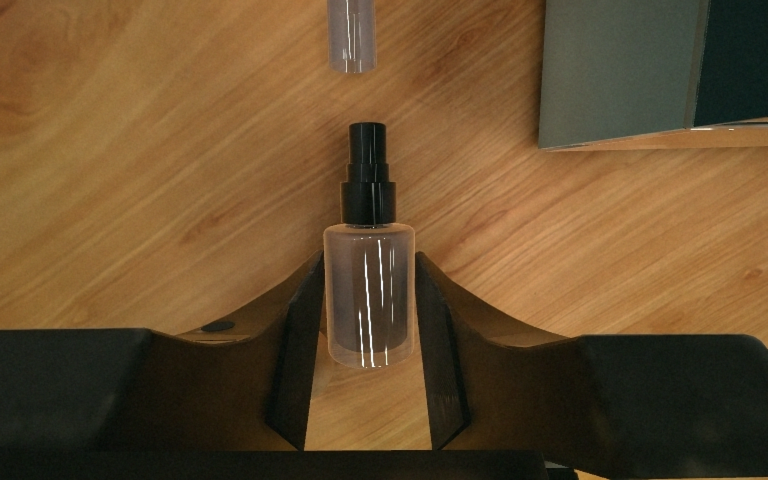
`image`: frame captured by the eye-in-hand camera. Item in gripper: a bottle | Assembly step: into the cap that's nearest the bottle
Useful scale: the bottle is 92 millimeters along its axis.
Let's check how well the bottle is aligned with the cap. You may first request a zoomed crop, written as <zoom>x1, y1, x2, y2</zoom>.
<zoom>280, 10, 550, 280</zoom>
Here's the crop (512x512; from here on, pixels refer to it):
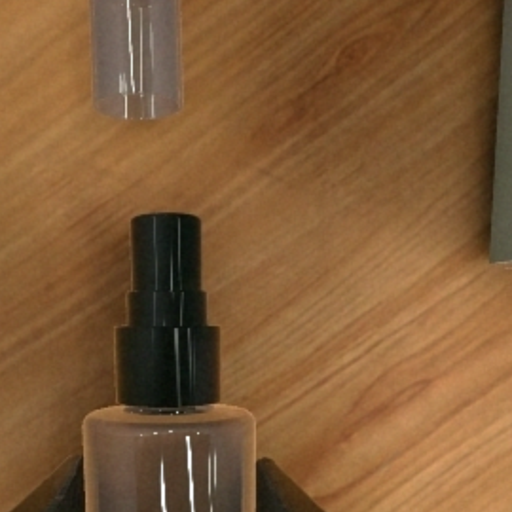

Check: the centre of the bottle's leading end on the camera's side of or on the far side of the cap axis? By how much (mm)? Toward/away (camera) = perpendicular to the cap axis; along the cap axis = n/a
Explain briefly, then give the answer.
Leading end at [165, 217], cap at [138, 107]
Gap along the axis ≈ 24.2 mm
Pushed straight in, it lands at [162, 88]
Its miss has a component of 19.1 px towards the camera
Scale that way ≈ 1.54 px/mm
Offset = 19.1 / 1.54 = 12.4 mm
So: Camera's side, 12.4 mm
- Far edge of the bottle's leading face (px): [165, 222]
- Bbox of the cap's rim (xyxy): [97, 94, 179, 119]
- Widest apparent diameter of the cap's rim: 82 px
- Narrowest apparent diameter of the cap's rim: 25 px
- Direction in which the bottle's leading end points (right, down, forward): [-0.01, -0.99, -0.17]
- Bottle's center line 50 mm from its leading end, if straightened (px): [172, 457]
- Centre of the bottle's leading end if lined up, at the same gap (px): [142, 225]
